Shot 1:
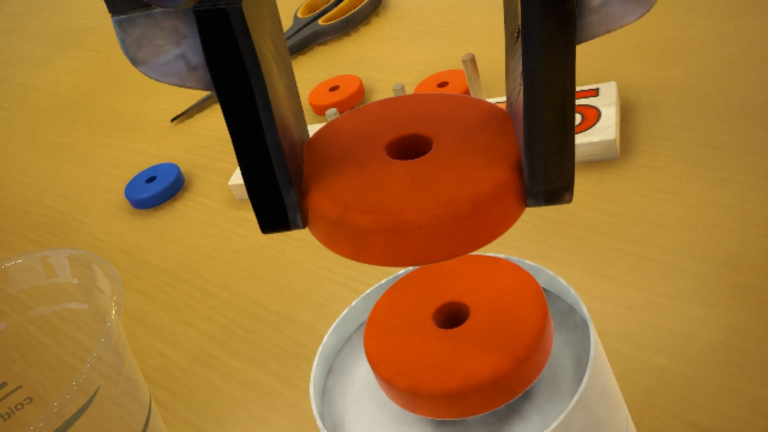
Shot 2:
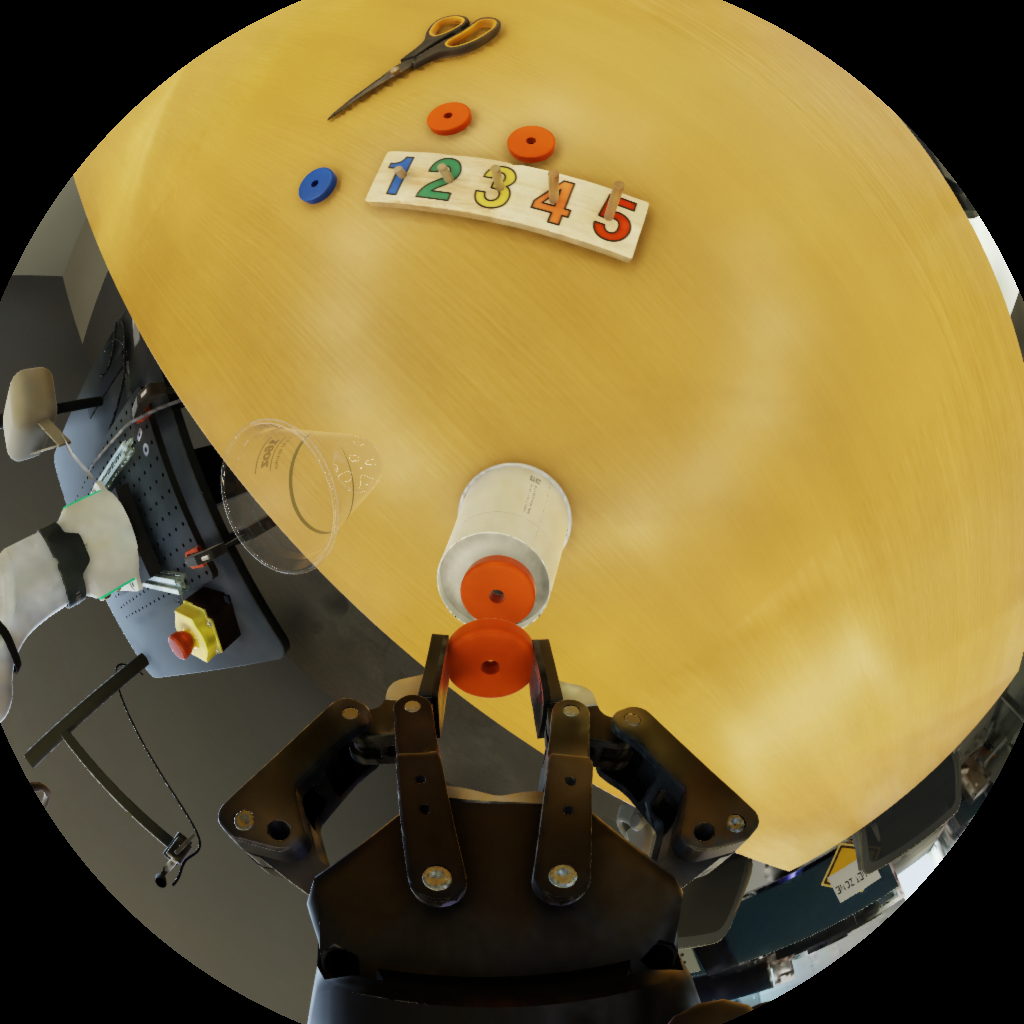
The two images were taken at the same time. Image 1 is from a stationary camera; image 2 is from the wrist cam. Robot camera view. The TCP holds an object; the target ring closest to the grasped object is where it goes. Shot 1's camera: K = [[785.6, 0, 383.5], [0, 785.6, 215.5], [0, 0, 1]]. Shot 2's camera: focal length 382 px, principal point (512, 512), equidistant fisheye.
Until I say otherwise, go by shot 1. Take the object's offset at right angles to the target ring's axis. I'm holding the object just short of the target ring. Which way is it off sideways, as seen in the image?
Right.
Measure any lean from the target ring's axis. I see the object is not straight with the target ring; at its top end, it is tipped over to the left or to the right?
It is tipped to the right.
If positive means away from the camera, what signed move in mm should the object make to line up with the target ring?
+8.0 mm
